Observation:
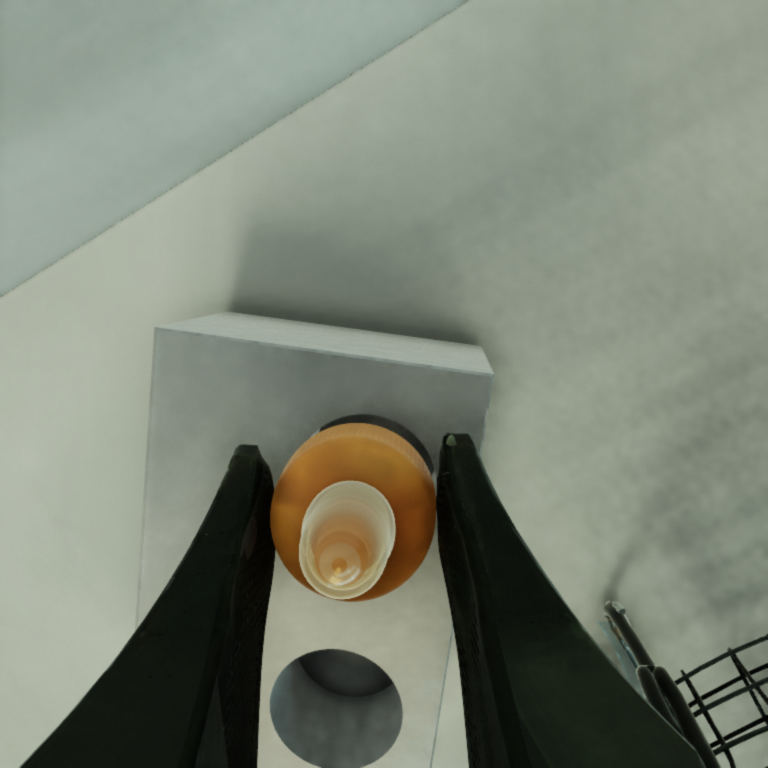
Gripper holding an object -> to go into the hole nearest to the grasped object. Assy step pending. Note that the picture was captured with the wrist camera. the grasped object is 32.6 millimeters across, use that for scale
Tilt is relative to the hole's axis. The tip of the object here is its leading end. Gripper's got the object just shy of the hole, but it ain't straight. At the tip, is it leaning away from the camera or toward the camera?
Away

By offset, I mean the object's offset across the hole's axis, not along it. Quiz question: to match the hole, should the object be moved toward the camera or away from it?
Away from it
